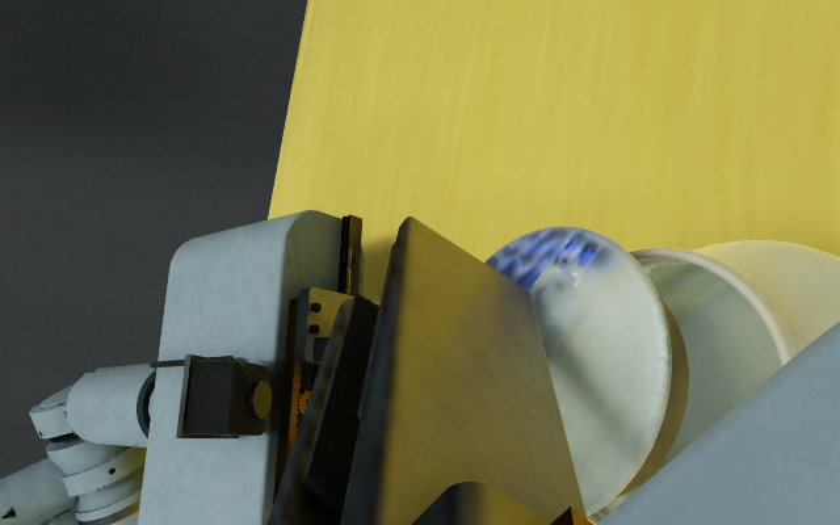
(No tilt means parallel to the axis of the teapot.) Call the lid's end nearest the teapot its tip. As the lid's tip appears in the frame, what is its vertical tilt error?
Tip tilted down

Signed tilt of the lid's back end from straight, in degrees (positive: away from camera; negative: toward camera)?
+2°

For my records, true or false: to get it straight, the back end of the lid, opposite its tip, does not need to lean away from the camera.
True

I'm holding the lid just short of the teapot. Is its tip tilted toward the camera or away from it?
Toward the camera.

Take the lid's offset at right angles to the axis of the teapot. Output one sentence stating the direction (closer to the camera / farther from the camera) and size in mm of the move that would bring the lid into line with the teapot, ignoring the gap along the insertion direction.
Move it 13.2 mm closer to the camera.
